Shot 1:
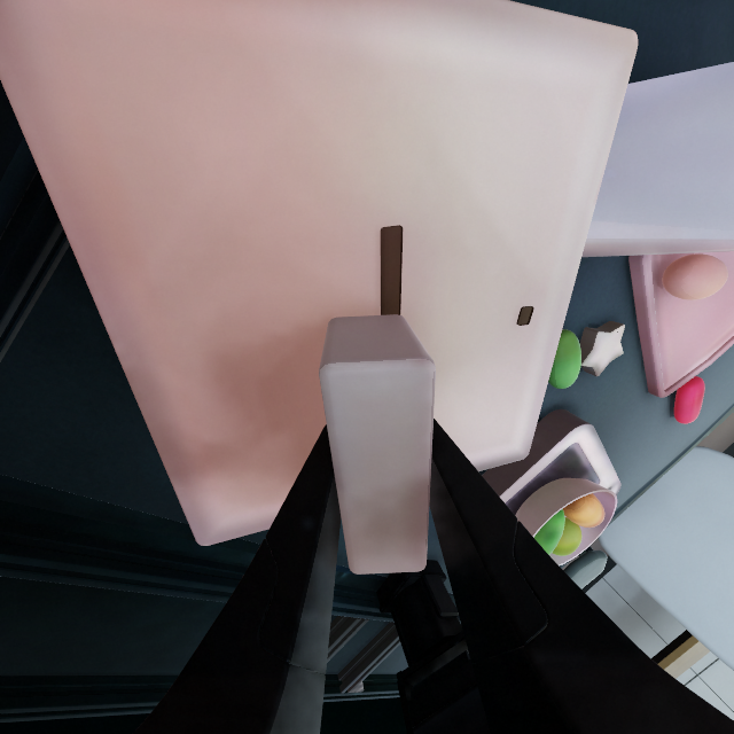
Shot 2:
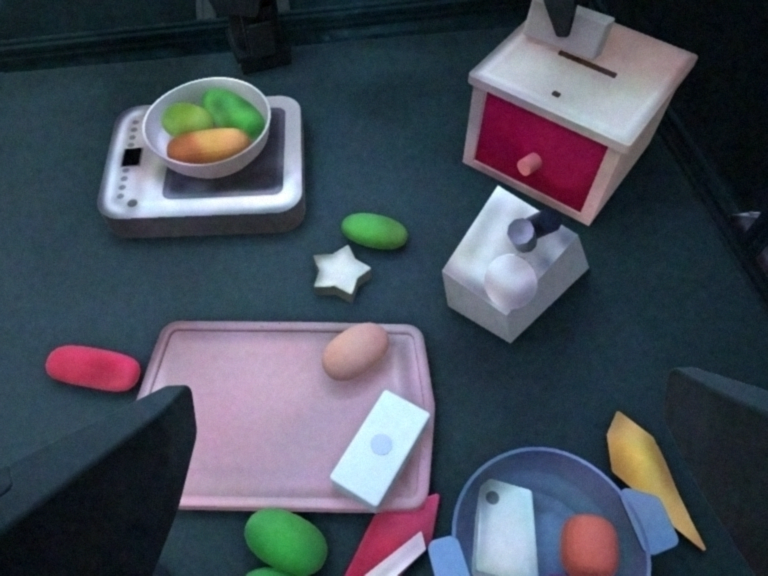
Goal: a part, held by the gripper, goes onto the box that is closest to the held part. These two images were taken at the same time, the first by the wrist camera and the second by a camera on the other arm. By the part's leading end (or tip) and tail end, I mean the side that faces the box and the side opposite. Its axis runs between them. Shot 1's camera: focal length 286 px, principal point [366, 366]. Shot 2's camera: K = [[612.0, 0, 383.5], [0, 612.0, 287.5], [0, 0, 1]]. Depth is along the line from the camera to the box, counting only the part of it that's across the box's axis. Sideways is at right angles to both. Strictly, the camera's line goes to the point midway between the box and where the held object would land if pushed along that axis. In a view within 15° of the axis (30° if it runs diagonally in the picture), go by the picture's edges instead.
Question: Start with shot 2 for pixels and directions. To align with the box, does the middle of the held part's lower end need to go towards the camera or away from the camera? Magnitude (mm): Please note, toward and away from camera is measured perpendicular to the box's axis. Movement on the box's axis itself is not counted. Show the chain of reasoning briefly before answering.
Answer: Shot 2: leading end at [561, 44], box at [585, 64]
Shot 1: leading end at [372, 414], box at [392, 327]
Let g be the gap along the axis, d the offset away from shot 2's camera, and s the offset to the right in shot 2
s ≈ -25.6 mm
In shot 2 it looks 12.3 mm out along the axis: 0.82 g + 0.57 d + 0.01 s = 12.3
In shot 1 it looks 28.2 mm across the axis (down is positive): 0.84 d - 0.55 s = 28.2
Solving: g = 3.6 mm, d = 16.8 mm
Answer: 16.8 mm towards
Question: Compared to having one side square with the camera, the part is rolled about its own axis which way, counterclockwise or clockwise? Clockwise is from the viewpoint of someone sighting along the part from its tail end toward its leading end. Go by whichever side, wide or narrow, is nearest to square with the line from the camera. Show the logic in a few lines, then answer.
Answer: Across its leading end, its midline runs from [526, 31] to [597, 57]
Square to the camera, that would run from [523, 33] to [599, 54]
So it's rolled about 15° clockwise
Answer: Clockwise
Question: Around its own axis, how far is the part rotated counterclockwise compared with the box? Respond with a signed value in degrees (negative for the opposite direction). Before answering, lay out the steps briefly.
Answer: Across its leading end, its midline runs from [526, 31] to [597, 57]
Matched to the box, that would run from [527, 30] to [597, 57]
So it's rolled about 2° counterclockwise
Answer: 2
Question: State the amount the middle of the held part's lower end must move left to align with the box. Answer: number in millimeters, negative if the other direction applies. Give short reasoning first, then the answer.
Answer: Leading end at [561, 44], box at [585, 64]
Gap along the axis ≈ 3.8 mm
Pushed straight on, it lands at [560, 47]
Its miss has a component of 28.6 px left
Scale that way ≈ 1.11 px/mm
Offset = 28.6 / 1.11 = 25.8 mm
Answer: -25.8
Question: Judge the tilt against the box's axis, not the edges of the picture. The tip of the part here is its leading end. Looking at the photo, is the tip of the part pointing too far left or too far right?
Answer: It's pointing too far left.
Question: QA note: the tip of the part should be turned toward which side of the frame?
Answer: Right
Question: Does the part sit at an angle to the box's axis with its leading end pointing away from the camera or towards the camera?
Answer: Towards
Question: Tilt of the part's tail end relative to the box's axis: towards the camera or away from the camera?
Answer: Away
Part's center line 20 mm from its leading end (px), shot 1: [376, 456]
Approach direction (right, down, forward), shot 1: [-0.30, -0.40, 0.87]
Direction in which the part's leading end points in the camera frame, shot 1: [-0.04, -0.44, 0.90]
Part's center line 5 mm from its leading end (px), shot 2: [563, 38]
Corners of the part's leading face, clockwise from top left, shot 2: [521, 34], [531, 28], [602, 54], [593, 61]
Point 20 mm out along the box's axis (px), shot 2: [591, 45]
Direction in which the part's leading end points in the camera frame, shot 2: [-0.14, 0.72, 0.68]
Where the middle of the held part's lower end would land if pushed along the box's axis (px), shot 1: [369, 408]
